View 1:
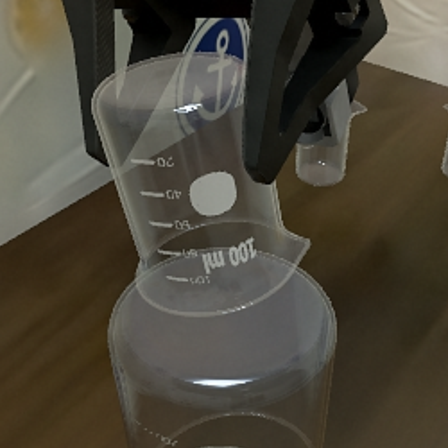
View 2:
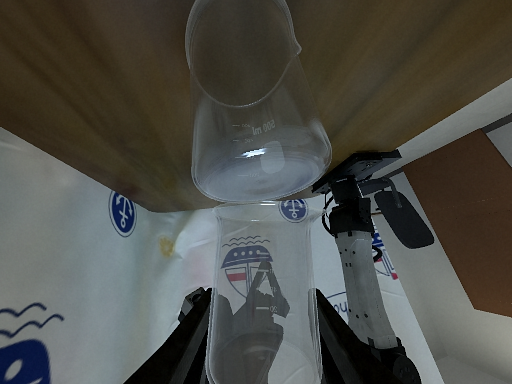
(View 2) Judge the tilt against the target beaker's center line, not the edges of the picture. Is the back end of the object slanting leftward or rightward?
It slants leftward.
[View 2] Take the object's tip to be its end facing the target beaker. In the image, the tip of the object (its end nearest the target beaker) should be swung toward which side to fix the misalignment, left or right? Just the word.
left
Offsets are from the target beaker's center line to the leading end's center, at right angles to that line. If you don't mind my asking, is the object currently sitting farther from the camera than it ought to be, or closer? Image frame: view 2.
closer
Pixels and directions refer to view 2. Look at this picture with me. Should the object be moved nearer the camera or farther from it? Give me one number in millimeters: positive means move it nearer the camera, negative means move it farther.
-4 mm
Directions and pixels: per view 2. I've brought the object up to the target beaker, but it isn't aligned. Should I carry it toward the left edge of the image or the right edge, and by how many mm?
The right edge, 1 mm
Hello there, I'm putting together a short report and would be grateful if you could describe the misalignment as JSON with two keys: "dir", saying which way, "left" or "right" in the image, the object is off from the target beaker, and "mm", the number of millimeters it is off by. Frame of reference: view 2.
{"dir": "left", "mm": 1}
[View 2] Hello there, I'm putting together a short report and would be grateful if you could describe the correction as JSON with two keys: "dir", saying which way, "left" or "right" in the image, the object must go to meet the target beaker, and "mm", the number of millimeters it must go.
{"dir": "right", "mm": 1}
